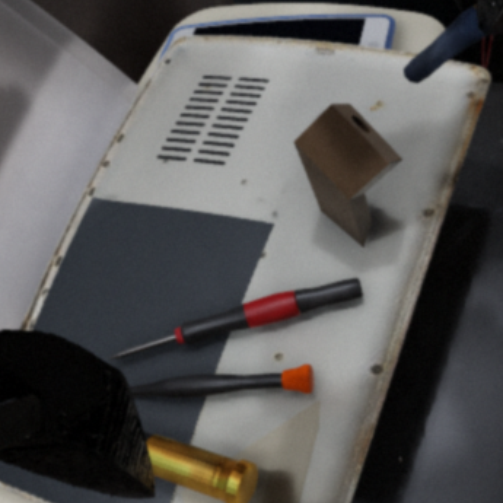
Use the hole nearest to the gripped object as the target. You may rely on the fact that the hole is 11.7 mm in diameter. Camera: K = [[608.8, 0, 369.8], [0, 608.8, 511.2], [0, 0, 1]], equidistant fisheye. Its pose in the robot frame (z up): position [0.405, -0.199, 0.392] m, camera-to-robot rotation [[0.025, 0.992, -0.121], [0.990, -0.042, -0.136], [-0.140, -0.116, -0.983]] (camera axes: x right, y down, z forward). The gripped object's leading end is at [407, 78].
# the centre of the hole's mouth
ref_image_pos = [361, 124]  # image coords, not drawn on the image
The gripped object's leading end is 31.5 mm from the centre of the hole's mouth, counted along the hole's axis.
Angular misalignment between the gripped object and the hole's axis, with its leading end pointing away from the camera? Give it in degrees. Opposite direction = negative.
-1
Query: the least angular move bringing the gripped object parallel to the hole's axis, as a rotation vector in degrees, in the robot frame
[0, 0, 0]
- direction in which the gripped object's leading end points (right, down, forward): [-0.70, 0.42, 0.58]
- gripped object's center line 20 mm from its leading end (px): [441, 50]
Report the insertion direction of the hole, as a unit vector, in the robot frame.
[0.32, -0.79, -0.53]
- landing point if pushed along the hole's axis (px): [357, 123]
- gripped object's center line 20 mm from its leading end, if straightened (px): [441, 50]
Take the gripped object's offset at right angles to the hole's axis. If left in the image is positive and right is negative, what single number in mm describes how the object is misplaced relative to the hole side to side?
+1.3 mm
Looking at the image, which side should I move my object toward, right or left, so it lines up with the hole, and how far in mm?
Right, 1.3 mm
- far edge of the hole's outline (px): [363, 122]
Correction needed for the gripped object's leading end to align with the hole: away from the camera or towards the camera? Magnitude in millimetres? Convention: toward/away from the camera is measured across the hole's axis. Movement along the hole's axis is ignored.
Unclear from this view: somewhere between 6.0 mm towards and 6.0 mm away. A closer look or another angle would help.
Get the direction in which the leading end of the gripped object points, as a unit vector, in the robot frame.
[0.33, -0.79, -0.52]
